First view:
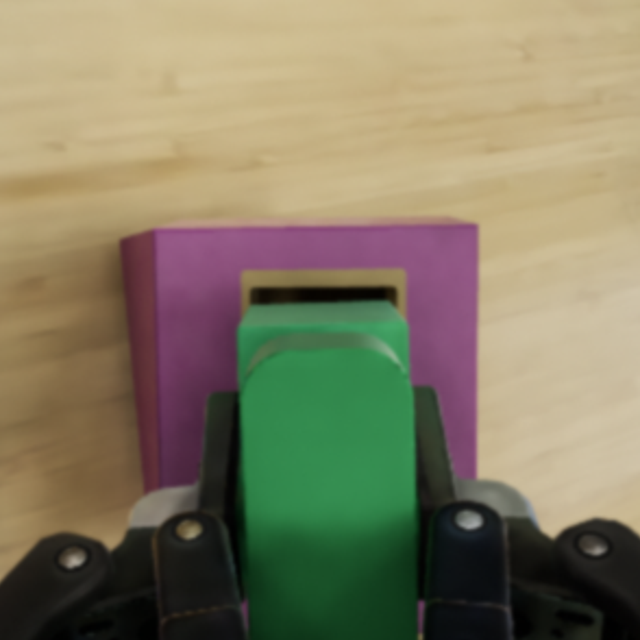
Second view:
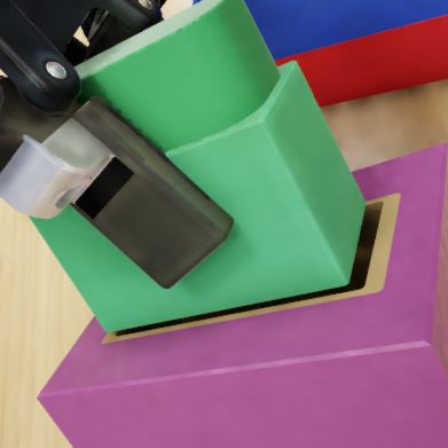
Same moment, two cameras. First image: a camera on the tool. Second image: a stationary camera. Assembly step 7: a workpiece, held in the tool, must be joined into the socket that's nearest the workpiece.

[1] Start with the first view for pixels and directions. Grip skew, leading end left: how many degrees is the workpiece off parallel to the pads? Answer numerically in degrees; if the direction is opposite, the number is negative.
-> 0

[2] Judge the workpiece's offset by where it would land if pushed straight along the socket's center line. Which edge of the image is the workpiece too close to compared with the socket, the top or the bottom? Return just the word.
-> bottom

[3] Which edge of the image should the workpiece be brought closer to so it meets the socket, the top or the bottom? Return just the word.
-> top

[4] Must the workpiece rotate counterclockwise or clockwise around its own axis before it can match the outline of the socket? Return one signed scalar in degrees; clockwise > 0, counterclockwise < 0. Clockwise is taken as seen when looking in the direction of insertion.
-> +1

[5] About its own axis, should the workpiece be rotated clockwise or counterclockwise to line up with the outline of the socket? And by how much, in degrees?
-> 1° clockwise

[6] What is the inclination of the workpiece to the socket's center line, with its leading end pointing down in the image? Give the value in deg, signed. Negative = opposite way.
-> +1

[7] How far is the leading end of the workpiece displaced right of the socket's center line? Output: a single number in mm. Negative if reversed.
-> -0.2
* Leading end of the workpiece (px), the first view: (323, 444)
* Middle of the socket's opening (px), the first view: (324, 430)
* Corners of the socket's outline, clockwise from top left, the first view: (249, 287), (397, 286), (397, 570), (254, 569)
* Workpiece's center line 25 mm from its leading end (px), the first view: (326, 475)
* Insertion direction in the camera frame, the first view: [0.05, -0.11, 0.99]
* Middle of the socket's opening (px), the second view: (243, 271)
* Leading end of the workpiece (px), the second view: (231, 269)
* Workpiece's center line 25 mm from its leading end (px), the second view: (181, 183)
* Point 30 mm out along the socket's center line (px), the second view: (181, 166)
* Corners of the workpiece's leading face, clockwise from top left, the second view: (151, 259), (366, 201), (349, 285), (104, 333)
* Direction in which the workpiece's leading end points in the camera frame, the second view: [0.49, 0.83, 0.27]
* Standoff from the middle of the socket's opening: 1.1 mm
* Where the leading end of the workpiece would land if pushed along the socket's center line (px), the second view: (233, 273)
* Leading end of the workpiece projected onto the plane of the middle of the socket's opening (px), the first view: (323, 443)
